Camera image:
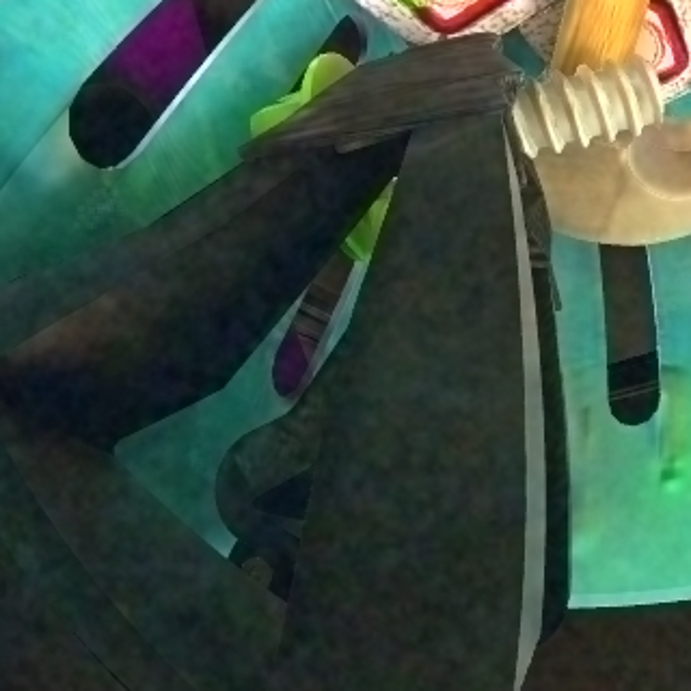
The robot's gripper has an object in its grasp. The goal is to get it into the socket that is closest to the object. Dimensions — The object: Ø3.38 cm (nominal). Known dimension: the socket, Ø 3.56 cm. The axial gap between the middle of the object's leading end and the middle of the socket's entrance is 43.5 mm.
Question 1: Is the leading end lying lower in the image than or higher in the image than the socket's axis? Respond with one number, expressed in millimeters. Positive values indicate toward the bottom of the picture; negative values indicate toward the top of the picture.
6.5
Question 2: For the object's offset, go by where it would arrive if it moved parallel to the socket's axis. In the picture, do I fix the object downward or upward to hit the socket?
Fix it upward in the picture.
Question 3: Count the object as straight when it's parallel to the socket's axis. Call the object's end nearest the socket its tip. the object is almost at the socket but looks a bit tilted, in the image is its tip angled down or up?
its tip is angled down.
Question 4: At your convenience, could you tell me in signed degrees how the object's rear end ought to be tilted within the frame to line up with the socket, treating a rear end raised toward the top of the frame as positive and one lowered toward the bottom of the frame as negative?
-5°
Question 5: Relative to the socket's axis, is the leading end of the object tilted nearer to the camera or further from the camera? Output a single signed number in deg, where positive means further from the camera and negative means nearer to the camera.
-1
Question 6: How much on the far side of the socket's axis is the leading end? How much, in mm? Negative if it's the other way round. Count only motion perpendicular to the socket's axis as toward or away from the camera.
0.3
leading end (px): (291, 170)
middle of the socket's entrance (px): (112, 164)
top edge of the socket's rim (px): (102, 83)
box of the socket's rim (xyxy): [45, 83, 167, 246]
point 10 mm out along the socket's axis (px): (144, 158)
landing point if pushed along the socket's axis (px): (118, 193)
